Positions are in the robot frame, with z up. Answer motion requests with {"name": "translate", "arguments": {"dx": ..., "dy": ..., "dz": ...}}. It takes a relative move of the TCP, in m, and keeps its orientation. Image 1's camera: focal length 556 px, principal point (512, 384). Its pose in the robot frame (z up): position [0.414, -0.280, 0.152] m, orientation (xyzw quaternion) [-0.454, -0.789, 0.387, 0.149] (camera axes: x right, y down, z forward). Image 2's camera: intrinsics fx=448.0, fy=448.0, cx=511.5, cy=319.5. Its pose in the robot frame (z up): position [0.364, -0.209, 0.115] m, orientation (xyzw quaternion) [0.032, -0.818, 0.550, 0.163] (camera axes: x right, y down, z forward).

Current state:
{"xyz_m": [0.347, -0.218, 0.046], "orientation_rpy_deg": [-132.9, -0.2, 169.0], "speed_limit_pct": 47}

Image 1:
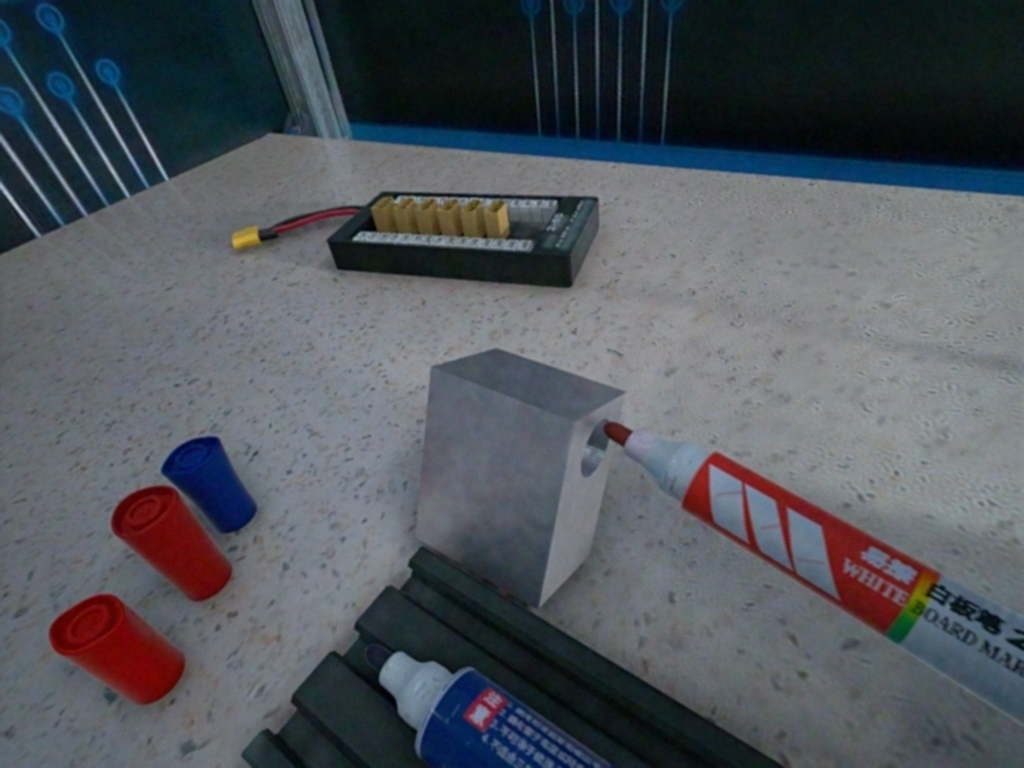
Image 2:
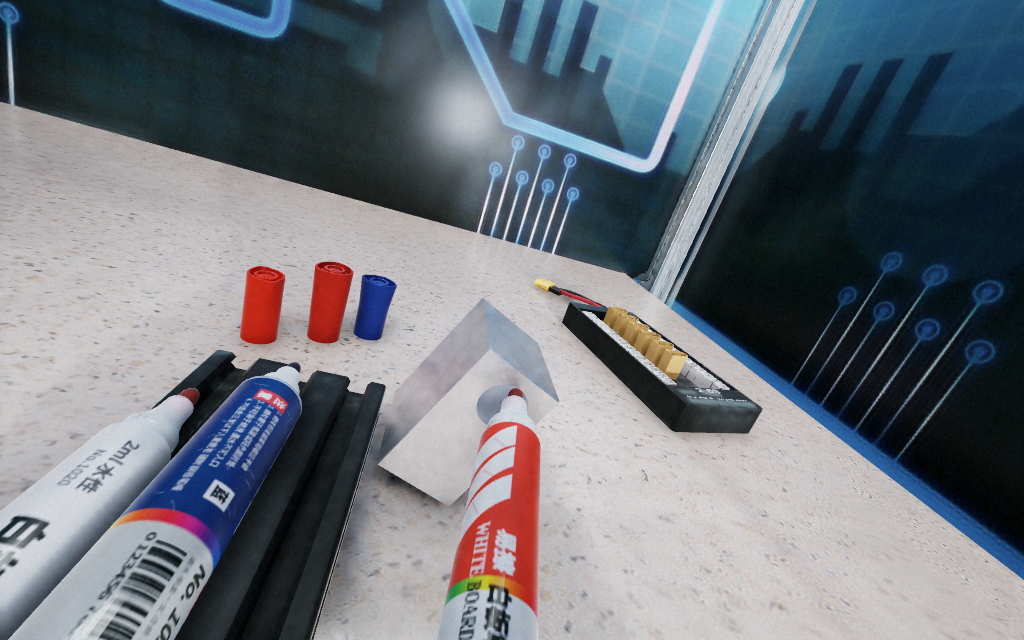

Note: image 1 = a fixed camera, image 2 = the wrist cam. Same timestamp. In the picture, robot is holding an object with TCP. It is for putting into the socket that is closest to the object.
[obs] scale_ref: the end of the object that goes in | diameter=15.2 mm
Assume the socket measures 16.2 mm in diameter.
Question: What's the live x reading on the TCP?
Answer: 0.347 m
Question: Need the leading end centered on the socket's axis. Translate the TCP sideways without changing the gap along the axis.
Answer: {"name": "translate", "arguments": {"dx": 0.002, "dy": 0.000, "dz": -0.007}}
